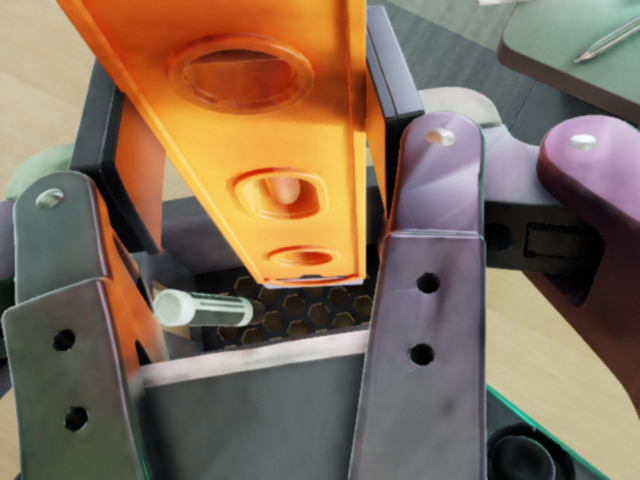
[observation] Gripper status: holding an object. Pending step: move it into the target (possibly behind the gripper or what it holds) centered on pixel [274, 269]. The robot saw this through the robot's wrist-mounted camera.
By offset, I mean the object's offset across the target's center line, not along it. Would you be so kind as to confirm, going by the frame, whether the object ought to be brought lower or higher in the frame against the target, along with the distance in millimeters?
Higher, 7 mm
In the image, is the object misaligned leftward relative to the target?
No
